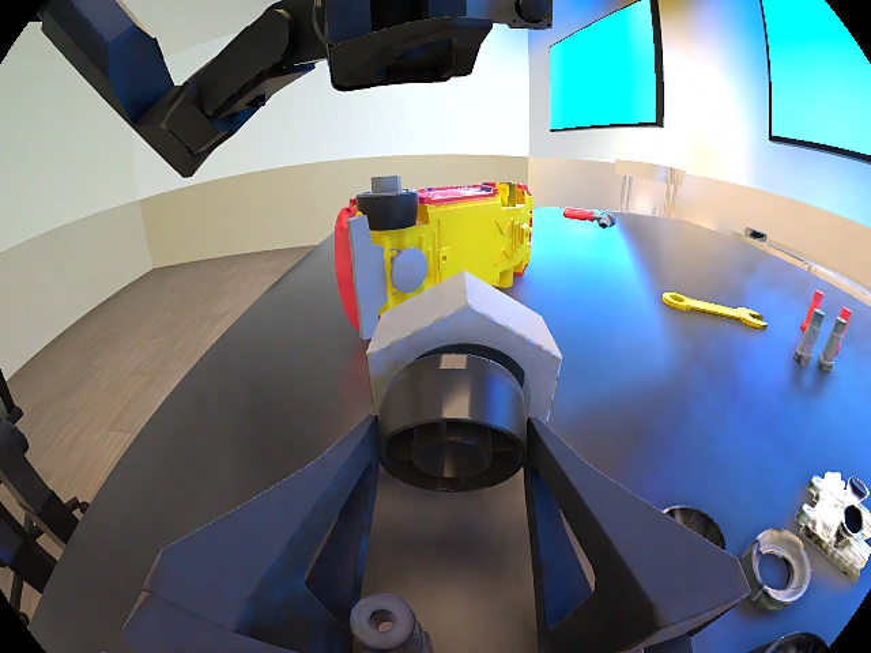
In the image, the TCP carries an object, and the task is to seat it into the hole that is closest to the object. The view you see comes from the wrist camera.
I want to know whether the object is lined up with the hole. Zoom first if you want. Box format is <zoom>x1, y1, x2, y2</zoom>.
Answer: <zoom>320, 240, 580, 500</zoom>
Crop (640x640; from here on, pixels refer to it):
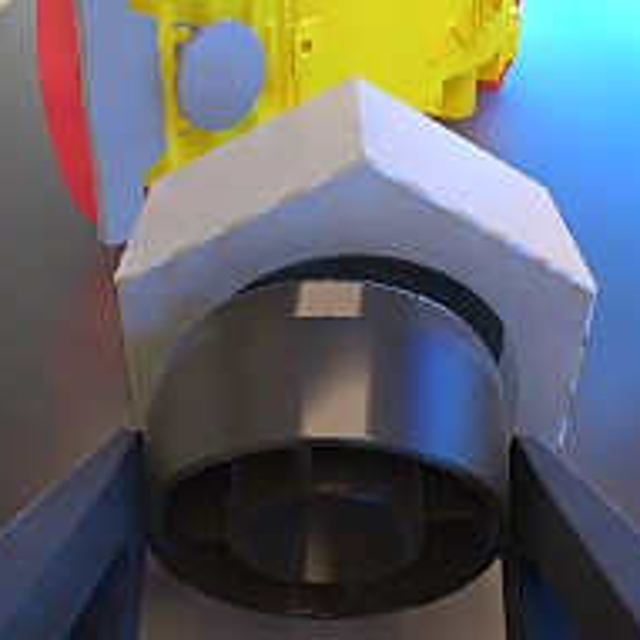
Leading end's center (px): (327, 400)
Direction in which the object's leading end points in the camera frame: [0.04, -0.62, 0.78]
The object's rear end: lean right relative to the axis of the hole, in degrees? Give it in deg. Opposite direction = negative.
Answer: -1
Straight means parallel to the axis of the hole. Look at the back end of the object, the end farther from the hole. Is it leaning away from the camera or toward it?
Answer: Away
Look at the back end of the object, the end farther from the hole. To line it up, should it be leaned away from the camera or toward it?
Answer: Toward it
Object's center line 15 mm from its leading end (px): (326, 491)
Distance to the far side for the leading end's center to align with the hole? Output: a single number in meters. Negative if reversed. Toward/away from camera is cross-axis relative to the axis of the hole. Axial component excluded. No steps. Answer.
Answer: 0.0043
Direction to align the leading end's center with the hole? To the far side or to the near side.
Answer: Far side
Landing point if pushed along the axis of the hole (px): (327, 377)
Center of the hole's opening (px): (352, 400)
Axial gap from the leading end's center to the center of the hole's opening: 0.0051 m
